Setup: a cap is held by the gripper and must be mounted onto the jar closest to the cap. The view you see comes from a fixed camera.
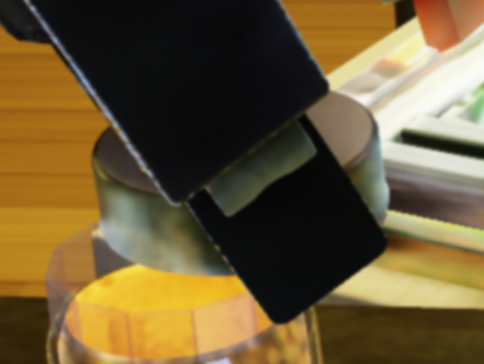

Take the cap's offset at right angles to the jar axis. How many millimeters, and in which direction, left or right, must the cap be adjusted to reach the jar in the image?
12 mm, left
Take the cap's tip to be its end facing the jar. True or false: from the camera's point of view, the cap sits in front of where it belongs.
False
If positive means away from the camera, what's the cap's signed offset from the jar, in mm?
+6 mm
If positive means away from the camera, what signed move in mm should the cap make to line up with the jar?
-6 mm
